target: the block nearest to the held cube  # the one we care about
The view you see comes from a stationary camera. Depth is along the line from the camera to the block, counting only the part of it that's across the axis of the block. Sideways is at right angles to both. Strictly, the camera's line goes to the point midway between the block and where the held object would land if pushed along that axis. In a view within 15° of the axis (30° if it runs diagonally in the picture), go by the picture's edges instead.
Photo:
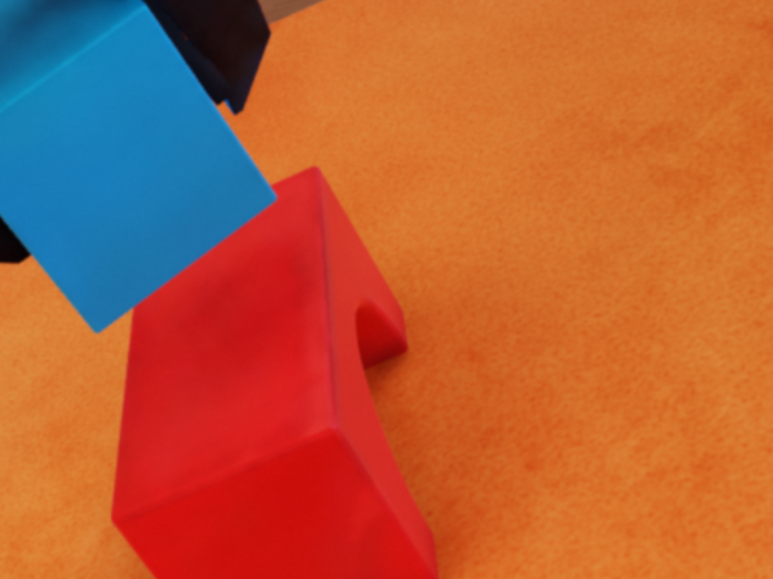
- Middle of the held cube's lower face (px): [155, 218]
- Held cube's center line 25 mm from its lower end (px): [41, 64]
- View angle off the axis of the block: 59°
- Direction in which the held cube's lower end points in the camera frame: [0.46, 0.74, 0.50]
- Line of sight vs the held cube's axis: 62°
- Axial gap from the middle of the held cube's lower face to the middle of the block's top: 18 mm
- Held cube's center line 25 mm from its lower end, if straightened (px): [49, 56]
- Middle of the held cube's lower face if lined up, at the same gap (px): [155, 218]
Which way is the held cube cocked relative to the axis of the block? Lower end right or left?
Right
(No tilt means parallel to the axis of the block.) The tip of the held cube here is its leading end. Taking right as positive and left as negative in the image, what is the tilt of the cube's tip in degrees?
3°
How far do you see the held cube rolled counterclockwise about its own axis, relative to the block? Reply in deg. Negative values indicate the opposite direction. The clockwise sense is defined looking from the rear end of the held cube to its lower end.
+20
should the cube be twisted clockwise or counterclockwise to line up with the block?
clockwise
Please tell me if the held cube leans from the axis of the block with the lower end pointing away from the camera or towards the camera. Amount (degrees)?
Away, 1°
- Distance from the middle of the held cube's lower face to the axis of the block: 0 mm
